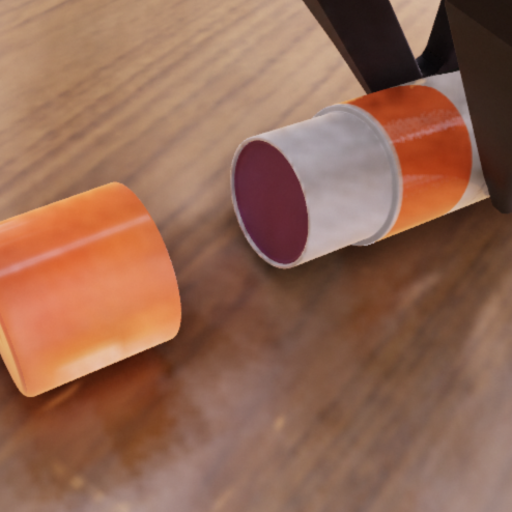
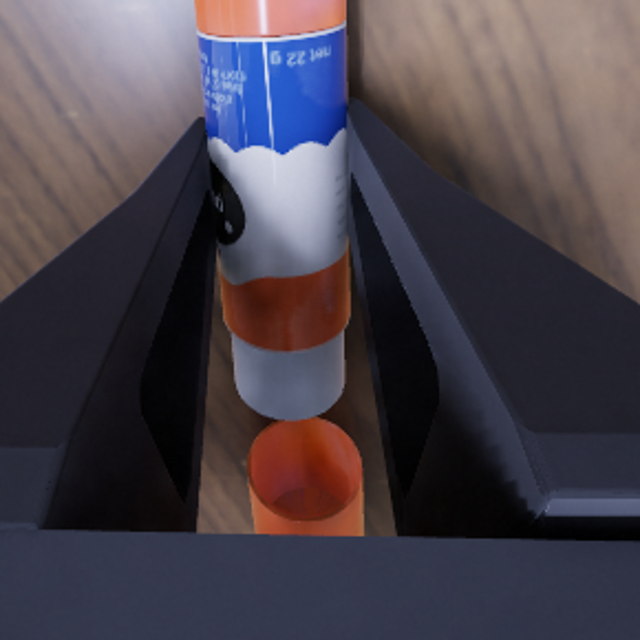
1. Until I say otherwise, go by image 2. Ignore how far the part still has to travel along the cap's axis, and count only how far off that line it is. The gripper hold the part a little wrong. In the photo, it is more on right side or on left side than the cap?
Left side
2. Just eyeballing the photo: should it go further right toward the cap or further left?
It should go further right.
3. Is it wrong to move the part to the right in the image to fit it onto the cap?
No
